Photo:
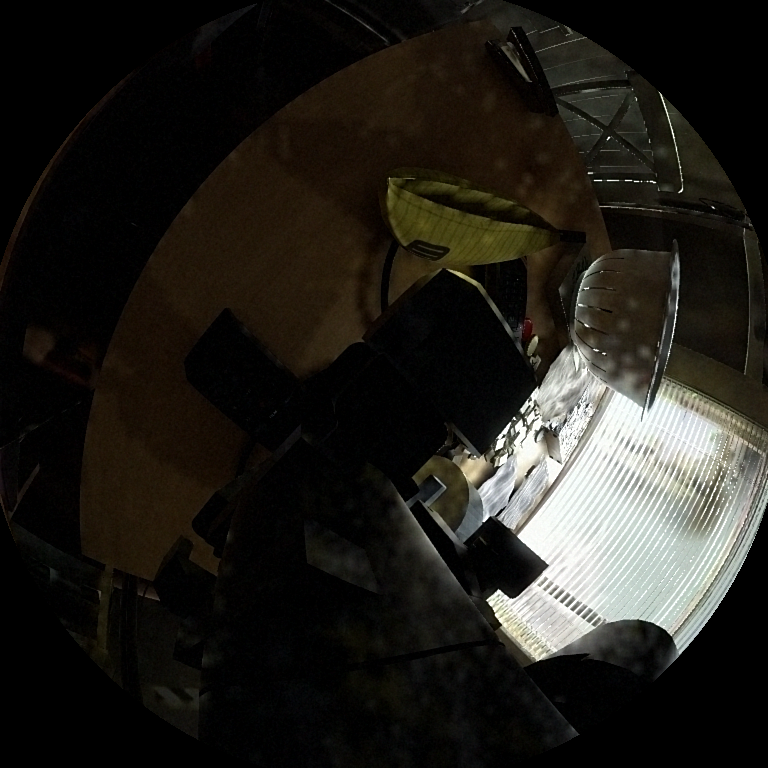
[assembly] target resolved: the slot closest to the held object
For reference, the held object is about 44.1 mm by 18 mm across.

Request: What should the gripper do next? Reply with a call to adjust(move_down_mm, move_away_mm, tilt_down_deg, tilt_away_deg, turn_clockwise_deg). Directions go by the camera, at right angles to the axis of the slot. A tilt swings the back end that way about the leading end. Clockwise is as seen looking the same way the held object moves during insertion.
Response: adjust(-9.3, -14.1, 0, -10, -9)
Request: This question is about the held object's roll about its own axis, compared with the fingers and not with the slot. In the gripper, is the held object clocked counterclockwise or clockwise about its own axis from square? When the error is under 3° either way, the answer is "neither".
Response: clockwise
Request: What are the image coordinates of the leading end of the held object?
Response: (396, 500)
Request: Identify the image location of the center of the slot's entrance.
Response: (417, 501)
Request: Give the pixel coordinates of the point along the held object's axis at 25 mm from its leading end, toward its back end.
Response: (376, 486)
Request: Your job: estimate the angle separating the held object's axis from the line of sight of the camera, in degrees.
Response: 47
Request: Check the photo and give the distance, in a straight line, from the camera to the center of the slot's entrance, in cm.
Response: 22.0 cm
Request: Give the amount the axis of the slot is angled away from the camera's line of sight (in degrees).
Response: 33
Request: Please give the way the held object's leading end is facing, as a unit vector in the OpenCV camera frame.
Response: [0.62, 0.66, 0.43]
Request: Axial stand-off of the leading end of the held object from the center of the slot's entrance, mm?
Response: 3.7 mm
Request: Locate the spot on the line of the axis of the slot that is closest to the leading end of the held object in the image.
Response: (415, 499)
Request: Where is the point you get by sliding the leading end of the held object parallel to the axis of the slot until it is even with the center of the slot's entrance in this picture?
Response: (398, 502)
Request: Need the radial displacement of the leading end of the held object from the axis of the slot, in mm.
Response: 16.9
